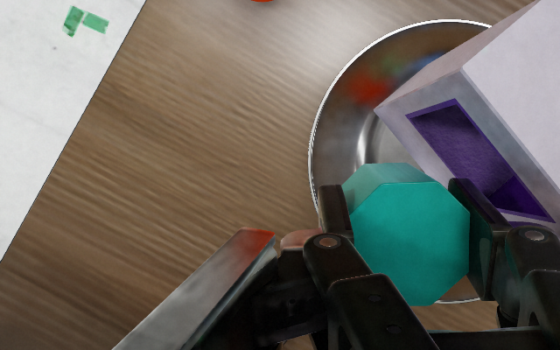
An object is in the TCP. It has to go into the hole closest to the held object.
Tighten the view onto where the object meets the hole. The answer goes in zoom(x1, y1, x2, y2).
zoom(220, 0, 550, 330)
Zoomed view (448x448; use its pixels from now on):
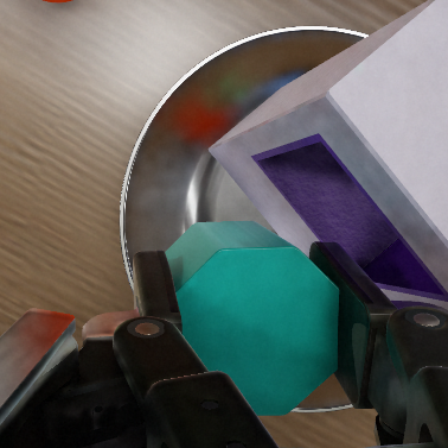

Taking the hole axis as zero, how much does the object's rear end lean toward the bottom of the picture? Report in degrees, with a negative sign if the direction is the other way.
+4

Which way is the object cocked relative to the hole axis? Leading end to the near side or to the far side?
Near side

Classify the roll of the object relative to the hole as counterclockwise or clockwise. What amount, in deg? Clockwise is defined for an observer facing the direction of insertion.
Clockwise, 3 degrees

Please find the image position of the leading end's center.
(295, 253)

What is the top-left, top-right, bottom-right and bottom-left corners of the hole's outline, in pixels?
(257, 160), (320, 141), (445, 295), (352, 278)

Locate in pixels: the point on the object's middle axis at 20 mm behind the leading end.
(234, 312)

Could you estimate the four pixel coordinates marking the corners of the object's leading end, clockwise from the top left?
(250, 216), (292, 241), (351, 300), (297, 262)

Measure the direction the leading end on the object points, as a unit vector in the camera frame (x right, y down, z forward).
[0.69, -0.71, -0.13]

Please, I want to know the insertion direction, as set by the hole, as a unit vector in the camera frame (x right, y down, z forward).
[0.77, -0.64, 0.02]

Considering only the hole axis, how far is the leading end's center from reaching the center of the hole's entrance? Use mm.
13.1 mm

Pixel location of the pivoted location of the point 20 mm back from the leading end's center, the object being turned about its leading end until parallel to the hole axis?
(231, 307)

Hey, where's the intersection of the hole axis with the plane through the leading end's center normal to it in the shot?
(296, 255)

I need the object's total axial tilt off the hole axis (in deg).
10 degrees
